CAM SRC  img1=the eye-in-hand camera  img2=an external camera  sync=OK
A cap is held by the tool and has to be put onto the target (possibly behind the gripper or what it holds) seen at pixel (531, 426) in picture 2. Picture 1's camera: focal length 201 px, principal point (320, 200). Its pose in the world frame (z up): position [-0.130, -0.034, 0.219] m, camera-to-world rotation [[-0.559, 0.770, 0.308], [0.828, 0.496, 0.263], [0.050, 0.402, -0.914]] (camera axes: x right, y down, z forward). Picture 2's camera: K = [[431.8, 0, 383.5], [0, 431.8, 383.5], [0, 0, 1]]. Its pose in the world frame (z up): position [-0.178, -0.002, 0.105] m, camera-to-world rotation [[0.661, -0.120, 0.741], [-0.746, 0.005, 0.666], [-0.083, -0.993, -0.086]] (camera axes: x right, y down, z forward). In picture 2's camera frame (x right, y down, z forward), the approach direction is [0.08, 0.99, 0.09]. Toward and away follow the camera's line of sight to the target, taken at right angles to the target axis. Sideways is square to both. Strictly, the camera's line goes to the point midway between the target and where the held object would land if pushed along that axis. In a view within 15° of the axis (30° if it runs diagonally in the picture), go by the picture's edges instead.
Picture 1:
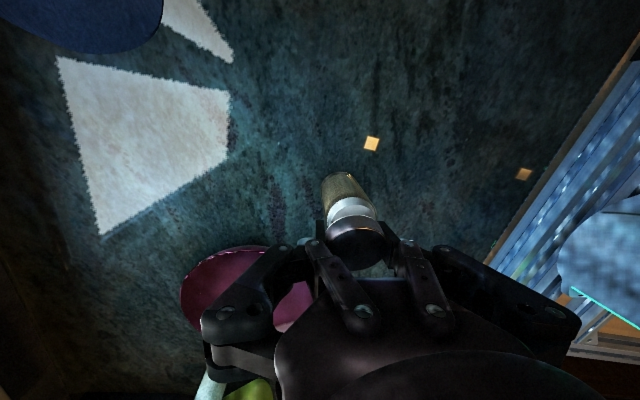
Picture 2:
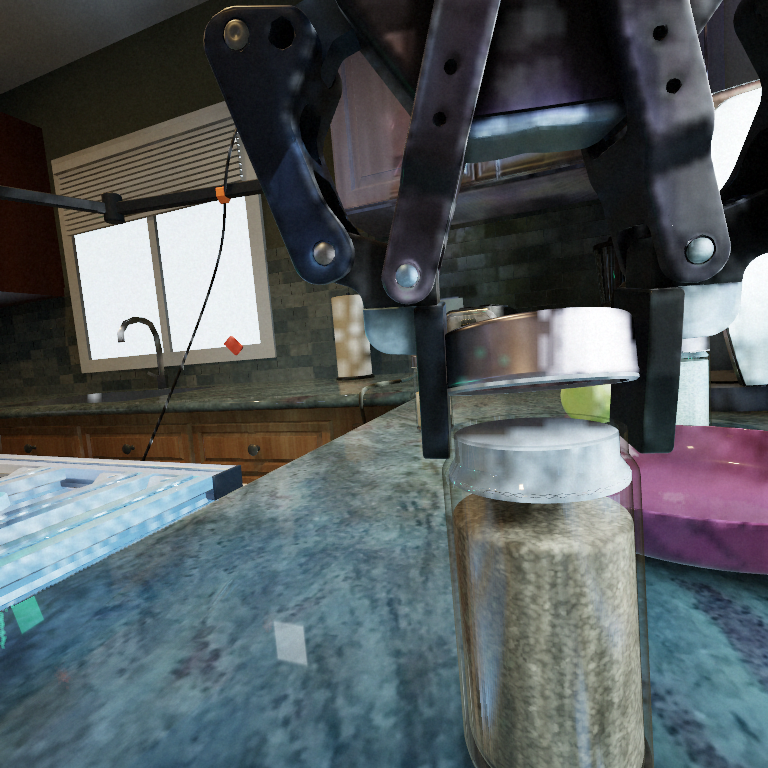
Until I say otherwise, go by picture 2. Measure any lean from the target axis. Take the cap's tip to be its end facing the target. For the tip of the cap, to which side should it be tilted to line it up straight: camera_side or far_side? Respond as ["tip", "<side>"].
["tip", "far_side"]

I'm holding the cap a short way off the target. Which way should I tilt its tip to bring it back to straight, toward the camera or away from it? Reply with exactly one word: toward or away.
away

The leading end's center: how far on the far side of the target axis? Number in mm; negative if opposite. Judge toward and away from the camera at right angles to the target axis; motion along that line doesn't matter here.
5.2

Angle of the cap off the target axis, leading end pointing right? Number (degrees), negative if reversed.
2
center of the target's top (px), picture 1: (353, 226)
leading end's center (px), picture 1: (352, 237)
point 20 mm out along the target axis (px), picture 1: (359, 241)
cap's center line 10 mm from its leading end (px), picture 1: (355, 247)
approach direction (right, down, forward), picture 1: [-0.05, -0.40, 0.91]
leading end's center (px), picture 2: (535, 388)
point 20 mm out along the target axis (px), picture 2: (526, 342)
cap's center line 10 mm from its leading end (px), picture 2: (531, 348)
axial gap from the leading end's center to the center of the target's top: 8.5 mm
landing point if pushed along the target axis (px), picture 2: (537, 422)
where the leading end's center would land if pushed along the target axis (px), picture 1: (350, 231)
